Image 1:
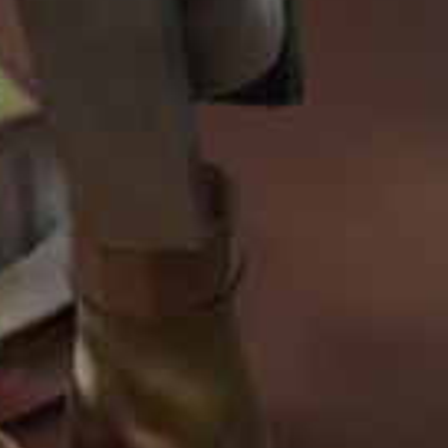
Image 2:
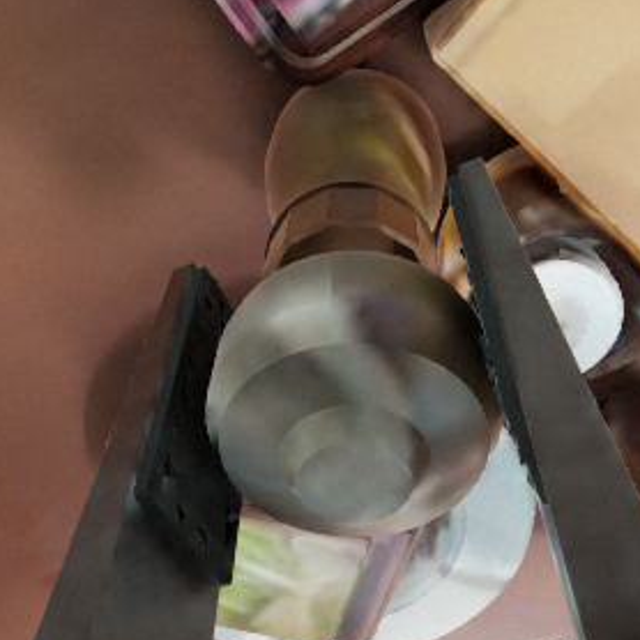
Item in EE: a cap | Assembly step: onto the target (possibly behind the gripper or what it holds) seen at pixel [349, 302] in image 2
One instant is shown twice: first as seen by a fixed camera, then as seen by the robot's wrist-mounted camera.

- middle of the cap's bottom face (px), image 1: [166, 56]
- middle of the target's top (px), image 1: [150, 195]
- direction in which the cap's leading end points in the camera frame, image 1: [0.13, 0.81, 0.57]
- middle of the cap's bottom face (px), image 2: [354, 361]
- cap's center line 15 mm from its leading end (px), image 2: [354, 426]
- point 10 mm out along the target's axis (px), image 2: [348, 327]
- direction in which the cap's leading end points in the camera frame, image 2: [0.00, -0.62, 0.79]
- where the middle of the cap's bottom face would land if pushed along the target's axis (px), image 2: [357, 266]
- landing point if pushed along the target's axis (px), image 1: [174, 214]

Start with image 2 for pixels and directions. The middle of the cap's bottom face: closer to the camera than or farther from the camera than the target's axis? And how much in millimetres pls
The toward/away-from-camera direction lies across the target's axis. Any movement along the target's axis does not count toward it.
8.3 mm closer

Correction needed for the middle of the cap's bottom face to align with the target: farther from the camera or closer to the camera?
farther

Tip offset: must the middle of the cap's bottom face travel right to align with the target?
no

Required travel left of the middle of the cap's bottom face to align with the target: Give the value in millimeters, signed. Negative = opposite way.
1.3

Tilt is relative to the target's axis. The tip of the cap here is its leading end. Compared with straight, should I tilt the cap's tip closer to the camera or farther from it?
Farther from the camera.
